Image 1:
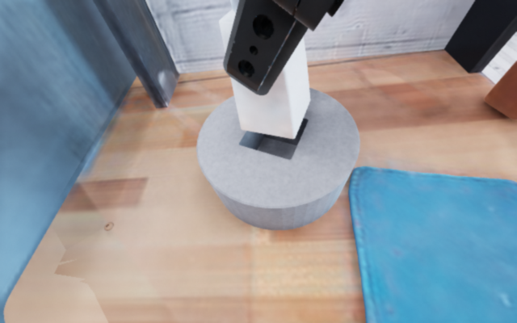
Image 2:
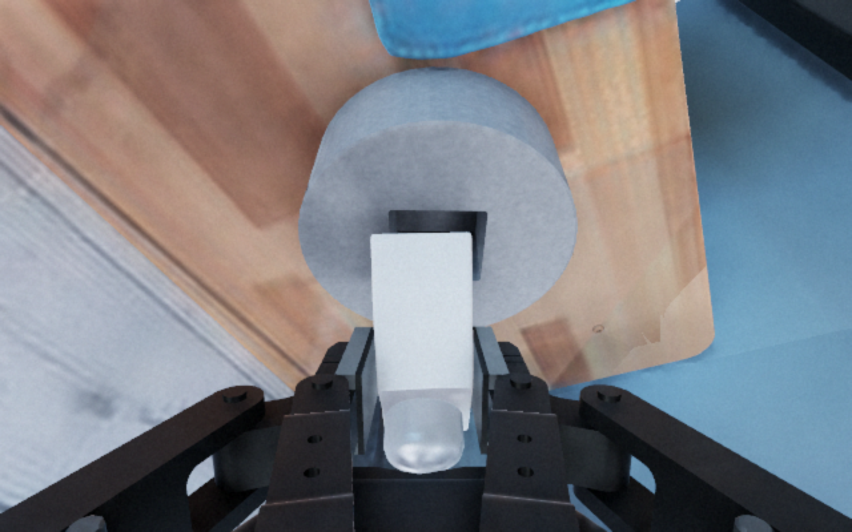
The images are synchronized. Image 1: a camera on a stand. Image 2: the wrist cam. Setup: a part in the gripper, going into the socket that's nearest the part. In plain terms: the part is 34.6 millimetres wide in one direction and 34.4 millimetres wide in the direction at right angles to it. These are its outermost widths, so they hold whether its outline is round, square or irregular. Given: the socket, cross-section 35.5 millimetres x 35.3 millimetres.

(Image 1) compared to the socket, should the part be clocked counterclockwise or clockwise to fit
clockwise
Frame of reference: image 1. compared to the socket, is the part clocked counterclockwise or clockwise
counterclockwise
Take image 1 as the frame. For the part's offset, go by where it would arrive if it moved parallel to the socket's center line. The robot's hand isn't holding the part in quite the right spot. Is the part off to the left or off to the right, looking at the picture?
It's off to the right.
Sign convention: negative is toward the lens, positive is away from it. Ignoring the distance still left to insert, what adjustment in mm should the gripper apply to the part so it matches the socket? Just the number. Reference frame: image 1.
-5.0
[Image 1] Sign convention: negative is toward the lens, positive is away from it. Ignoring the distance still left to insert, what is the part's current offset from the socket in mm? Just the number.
5.0
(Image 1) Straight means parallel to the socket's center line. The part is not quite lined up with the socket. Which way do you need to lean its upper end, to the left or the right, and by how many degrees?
To the right, 4°
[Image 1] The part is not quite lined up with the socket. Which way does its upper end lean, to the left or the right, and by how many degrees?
To the left, 4°
